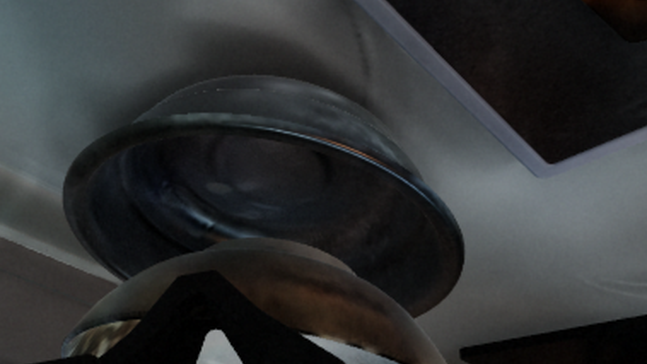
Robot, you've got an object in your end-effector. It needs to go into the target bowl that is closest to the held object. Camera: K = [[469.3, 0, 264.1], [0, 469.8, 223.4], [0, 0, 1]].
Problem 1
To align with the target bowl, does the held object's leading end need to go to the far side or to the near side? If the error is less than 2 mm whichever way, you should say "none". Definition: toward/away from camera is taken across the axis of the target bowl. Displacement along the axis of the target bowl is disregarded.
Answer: Far side
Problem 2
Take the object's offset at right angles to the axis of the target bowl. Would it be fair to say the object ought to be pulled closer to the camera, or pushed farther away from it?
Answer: pushed
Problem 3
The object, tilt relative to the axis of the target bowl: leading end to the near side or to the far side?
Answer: Far side
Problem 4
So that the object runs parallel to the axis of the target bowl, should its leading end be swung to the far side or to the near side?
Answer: Near side
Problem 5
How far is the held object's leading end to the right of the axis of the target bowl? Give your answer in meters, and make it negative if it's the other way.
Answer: 0.013
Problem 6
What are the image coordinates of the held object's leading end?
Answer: (275, 287)
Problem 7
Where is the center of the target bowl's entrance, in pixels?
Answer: (255, 264)
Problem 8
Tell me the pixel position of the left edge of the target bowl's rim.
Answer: (79, 231)
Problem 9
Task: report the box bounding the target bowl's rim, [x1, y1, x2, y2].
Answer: [74, 135, 448, 333]
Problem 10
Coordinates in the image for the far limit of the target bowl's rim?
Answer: (246, 327)
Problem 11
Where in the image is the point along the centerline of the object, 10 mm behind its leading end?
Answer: (272, 303)
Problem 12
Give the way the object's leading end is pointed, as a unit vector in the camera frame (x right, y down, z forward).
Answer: [0.15, -0.80, 0.59]
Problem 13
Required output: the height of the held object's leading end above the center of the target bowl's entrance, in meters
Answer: 0.020 m
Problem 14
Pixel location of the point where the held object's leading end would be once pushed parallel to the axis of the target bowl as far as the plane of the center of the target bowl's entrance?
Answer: (280, 254)
